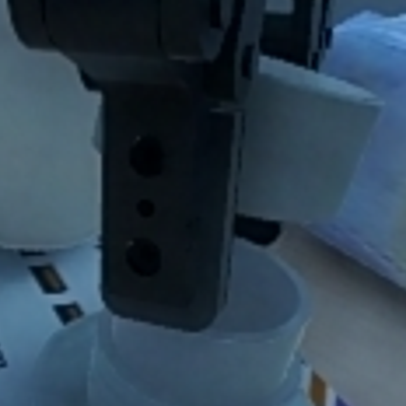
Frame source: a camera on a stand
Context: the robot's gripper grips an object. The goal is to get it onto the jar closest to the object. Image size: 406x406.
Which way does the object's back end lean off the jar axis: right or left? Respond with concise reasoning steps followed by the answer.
Bottom at [215, 171]
10 mm back along its center line: [230, 124]
If it were straight, that would be at [227, 125]
The difference has a component of 2.7 px right
At about 4.96 px/mm, that's 2.7 / 4.96 = 0.5 mm
Its back end leans asin(0.5 / 10) = 3° that way, so its bottom points left
Answer: Right
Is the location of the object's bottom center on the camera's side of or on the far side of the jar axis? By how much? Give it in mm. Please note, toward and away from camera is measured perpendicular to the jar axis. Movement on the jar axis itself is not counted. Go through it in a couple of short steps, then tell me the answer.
Bottom at [215, 171], jar at [218, 278]
Gap along the axis ≈ 24.7 mm
Pushed straight on, it lands at [191, 268]
Its miss has a component of 3.2 px away from the camera
Scale that way ≈ 2.31 px/mm
Offset = 3.2 / 2.31 = 1.4 mm
Answer: 1.4 mm to the far side
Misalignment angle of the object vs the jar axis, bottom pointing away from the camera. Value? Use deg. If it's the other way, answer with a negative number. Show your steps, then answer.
If it were straight, the object would be seen about 67° from end-on
It's seen about 77° from end-on
Its back end leans 77 - 67 = 10° away from the camera, so its bottom points towards the camera
Answer: -10
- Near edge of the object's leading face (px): [204, 204]
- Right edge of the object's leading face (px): [339, 209]
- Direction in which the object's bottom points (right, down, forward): [-0.25, 0.87, 0.42]
